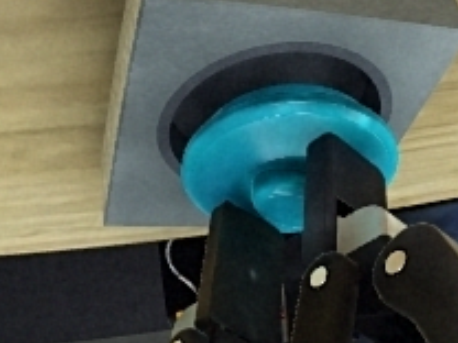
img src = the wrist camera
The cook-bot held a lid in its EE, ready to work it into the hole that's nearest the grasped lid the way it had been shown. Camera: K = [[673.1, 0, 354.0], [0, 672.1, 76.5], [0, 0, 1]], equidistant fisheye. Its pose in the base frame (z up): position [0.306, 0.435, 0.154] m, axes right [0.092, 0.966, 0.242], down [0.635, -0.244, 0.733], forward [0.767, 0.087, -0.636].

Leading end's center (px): (287, 144)
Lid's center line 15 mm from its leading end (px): (292, 190)
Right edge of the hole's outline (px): (382, 105)
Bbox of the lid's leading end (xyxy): [198, 81, 374, 195]
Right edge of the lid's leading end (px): (375, 130)
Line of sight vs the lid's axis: 51°
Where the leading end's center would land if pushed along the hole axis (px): (284, 134)

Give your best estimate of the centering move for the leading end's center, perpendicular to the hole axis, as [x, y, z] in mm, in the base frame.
[-3.4, -1.7, 0.0]

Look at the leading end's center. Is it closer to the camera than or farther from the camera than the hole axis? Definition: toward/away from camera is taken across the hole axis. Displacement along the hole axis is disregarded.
Farther

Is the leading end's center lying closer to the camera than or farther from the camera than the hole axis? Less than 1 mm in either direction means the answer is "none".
Farther

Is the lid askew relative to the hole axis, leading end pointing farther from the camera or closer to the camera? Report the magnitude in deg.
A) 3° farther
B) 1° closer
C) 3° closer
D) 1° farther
A

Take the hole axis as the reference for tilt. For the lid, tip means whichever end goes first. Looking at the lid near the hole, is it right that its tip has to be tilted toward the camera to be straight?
Yes

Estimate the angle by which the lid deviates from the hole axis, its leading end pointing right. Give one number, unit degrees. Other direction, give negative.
5

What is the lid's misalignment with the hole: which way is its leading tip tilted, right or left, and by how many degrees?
Right, 5 degrees

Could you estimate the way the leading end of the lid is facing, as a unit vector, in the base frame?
[0.06, 0.08, -0.99]
